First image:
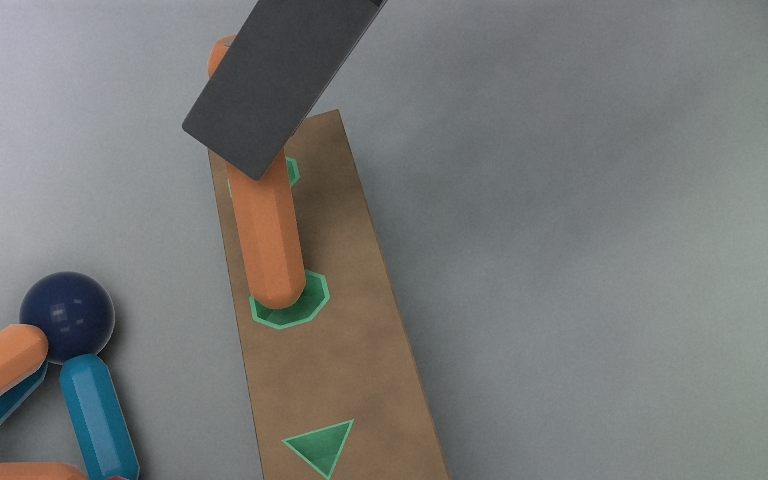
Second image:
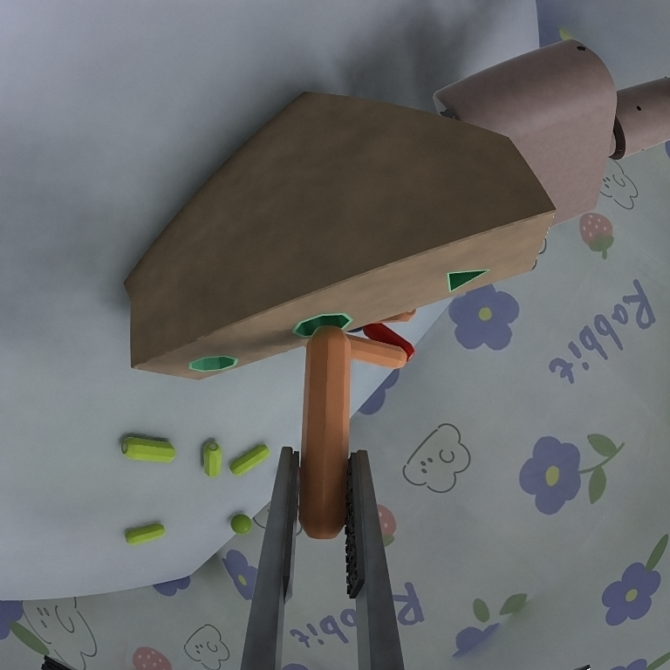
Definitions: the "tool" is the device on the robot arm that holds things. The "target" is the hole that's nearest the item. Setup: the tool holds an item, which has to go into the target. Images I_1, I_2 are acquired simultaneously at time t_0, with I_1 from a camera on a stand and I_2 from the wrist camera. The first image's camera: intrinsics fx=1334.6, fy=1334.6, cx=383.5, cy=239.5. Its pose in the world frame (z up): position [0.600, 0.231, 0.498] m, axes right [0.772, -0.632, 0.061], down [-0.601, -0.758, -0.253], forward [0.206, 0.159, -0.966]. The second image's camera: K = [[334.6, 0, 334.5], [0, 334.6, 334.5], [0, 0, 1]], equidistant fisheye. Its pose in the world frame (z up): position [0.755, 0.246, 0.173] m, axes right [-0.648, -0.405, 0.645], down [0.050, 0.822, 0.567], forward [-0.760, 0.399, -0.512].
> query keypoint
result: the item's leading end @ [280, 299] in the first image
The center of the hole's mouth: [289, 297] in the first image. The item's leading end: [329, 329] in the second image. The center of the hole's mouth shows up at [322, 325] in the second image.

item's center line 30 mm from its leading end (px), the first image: [265, 214]
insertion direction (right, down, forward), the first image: [0.19, 0.71, 0.67]
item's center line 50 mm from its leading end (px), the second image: [324, 450]
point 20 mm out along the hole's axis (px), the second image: [332, 371]
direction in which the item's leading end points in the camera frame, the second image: [0.03, -0.94, 0.35]
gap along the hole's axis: 1.6 mm
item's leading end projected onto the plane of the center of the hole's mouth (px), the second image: [328, 326]
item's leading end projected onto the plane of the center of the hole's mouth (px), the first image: [281, 303]

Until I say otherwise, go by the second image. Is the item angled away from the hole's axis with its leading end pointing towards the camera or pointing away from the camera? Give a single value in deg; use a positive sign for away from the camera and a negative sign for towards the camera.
3

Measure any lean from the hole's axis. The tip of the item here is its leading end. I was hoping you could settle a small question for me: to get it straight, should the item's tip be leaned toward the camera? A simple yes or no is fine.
Yes

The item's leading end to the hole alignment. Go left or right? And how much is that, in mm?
left, 2.4 mm

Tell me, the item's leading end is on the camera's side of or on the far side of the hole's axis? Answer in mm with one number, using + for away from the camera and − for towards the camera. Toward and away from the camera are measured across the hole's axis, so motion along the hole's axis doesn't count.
2.1

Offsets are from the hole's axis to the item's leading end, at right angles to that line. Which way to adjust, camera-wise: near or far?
Near.

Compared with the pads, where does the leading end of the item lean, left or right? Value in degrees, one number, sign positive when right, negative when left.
0

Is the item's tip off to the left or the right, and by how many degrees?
The right, 14°

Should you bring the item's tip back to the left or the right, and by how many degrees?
The left, 14°

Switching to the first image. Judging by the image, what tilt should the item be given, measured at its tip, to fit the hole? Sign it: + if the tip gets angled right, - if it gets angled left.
8°
